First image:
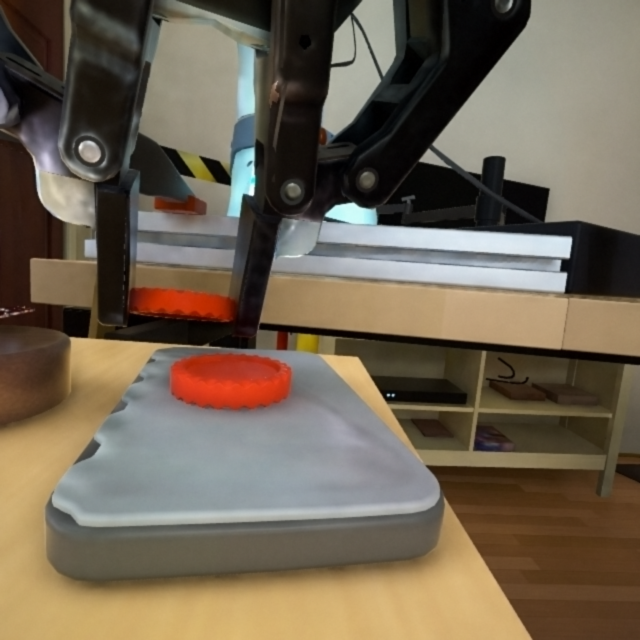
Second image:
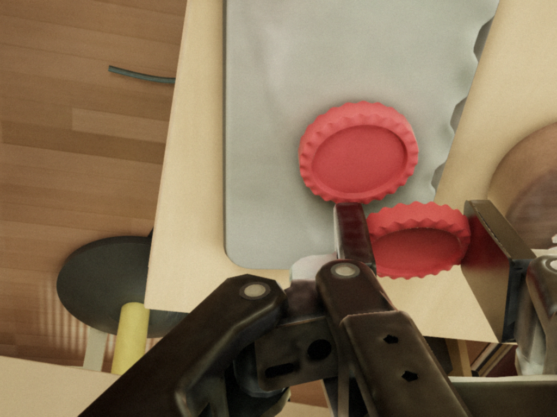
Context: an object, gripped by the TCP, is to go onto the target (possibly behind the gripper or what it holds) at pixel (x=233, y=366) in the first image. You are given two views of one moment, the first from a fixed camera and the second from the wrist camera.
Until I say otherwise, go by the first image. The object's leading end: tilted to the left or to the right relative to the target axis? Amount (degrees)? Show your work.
Leading end at [182, 316]
10 mm back along its center line: [185, 283]
If it were straight, that would be at [183, 283]
The difference has a component of 1.5 px to the right
At about 3.55 px/mm, that's 1.5 / 3.55 = 0.4 mm
Its back end leans asin(0.4 / 10) = 2° that way, so its leading end points to the left
Answer: 2° left

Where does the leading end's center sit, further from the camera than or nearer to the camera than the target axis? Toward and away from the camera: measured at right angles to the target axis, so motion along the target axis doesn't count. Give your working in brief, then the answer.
The first image: leading end at [182, 316], target at [233, 366]
The second image: leading end at [409, 233], target at [359, 164]
Let g be the gap along the axis, d the offset away from the first image's camera, and s the offset to the right in the first image
s ≈ -14.6 mm
In the first image it looks 14.0 mm out along the axis: 0.97 g + 0.25 d + 0.02 s = 14.0
In the second image it looks 21.6 mm out along the axis: 0.67 g + 0.71 d - 0.21 s = 21.6
Solving: g = 10.6 mm, d = 16.1 mm
Answer: Further

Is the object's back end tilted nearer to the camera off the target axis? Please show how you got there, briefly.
If it were straight, the object would be seen about 82° from end-on
It's seen about 93° from end-on
Its back end leans 93 - 82 = 11° further from the camera, so its leading end points nearer to the camera
Answer: No

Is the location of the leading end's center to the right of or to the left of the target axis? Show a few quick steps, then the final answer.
Leading end at [182, 316], target at [233, 366]
Gap along the axis ≈ 10.5 mm
Pushed straight on, it lands at [181, 351]
Its miss has a component of 52.7 px to the left
Scale that way ≈ 3.62 px/mm
Offset = 52.7 / 3.62 = 14.6 mm
Answer: Left
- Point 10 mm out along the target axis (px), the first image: [235, 329]
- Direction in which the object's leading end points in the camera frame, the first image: [-0.07, 1.00, -0.07]
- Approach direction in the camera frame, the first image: [-0.08, 0.99, 0.13]
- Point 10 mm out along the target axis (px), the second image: [364, 189]
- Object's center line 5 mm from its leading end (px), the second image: [412, 248]
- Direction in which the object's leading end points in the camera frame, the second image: [0.00, -0.83, 0.56]
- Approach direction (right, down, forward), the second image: [-0.05, -0.71, 0.71]
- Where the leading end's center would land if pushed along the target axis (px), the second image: [402, 206]

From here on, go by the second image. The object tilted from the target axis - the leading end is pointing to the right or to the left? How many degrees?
6° right

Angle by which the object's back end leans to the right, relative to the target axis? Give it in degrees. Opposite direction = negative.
-6
